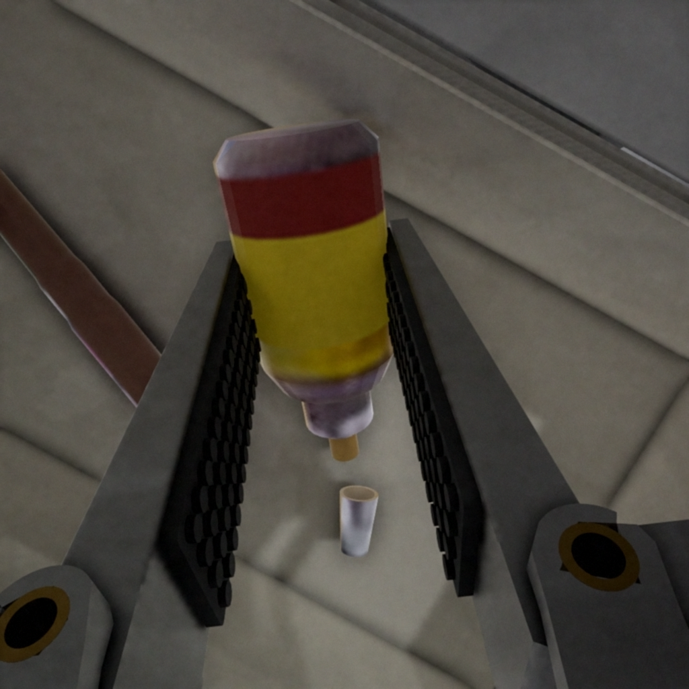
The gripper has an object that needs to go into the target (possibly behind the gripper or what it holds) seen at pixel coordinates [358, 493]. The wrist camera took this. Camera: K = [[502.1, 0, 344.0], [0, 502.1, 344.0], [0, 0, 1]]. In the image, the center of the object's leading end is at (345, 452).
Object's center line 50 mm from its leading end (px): (316, 276)
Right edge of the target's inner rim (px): (374, 494)
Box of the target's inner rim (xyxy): [343, 487, 374, 500]
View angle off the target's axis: 67°
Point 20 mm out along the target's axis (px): (365, 422)
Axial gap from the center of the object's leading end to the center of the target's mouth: 12 mm
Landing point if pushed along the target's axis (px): (341, 495)

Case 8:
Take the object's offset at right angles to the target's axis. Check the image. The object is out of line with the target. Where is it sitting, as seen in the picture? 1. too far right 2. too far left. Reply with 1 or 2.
2

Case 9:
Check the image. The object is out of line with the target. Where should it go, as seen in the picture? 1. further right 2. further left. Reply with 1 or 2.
1

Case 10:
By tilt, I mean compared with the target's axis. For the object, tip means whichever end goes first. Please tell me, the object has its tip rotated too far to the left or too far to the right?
Too far to the right.

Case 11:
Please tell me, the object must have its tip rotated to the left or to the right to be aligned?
To the left.

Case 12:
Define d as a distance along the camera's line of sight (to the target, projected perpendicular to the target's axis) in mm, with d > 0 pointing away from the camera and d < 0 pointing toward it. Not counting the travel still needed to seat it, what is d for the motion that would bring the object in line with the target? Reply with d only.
2

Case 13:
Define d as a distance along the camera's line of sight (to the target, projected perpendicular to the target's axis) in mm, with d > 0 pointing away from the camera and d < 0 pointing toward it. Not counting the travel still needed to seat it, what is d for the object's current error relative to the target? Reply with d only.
-2

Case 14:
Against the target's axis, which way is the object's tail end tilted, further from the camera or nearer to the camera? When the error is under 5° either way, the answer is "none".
Nearer

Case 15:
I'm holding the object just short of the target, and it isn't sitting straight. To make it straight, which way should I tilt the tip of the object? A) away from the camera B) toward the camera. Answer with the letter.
B
